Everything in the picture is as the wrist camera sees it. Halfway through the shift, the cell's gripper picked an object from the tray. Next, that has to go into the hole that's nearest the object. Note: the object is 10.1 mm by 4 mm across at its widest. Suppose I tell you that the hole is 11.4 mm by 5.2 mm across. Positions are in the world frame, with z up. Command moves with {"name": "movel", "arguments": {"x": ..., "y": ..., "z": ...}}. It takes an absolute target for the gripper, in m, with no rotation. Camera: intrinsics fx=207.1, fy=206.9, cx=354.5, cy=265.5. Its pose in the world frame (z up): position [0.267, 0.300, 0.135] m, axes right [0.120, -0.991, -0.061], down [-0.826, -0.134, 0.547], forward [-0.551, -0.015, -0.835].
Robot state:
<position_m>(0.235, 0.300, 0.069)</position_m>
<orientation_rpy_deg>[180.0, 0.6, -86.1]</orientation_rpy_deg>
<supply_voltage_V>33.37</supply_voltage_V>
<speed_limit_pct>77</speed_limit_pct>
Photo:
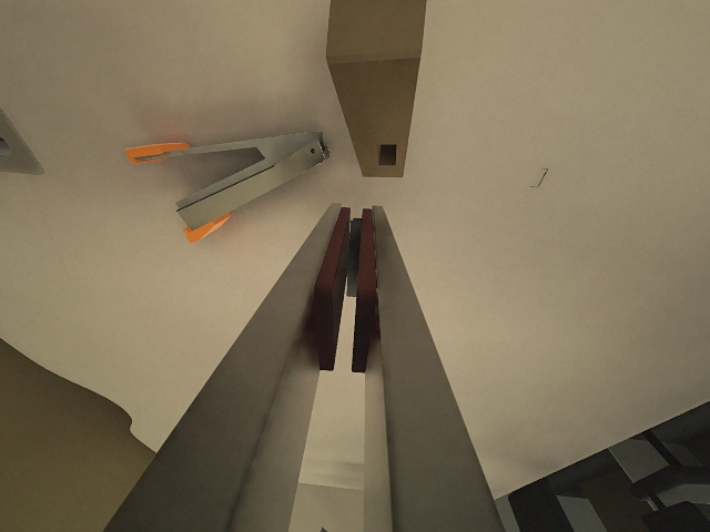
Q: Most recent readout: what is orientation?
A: [180.0, 0.6, -86.1]
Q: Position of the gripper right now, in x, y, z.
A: (0.235, 0.300, 0.069)
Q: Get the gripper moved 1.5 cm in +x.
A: {"name": "movel", "arguments": {"x": 0.250, "y": 0.300, "z": 0.069}}
